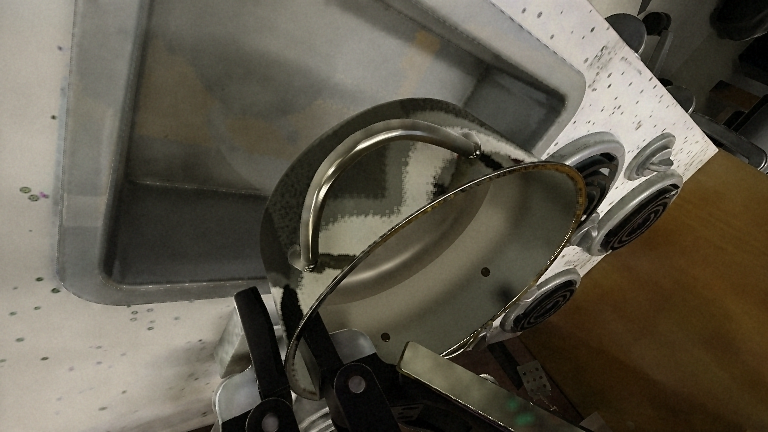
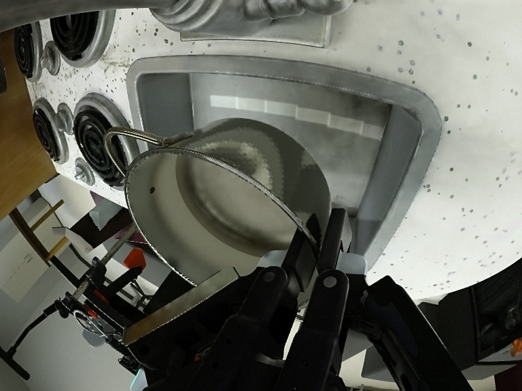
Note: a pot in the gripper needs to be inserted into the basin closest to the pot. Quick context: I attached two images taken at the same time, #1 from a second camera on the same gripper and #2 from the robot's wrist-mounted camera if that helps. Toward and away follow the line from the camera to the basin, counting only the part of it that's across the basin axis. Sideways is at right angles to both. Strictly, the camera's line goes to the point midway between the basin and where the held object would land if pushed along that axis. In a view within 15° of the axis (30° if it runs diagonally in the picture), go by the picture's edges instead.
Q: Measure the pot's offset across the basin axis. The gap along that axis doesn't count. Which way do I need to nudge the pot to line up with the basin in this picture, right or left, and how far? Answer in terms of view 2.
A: Left, 9.0 mm
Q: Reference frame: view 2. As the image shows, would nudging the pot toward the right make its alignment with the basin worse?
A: Yes
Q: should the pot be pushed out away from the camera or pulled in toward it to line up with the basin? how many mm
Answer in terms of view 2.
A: pushed out away from the camera, 7.7 mm
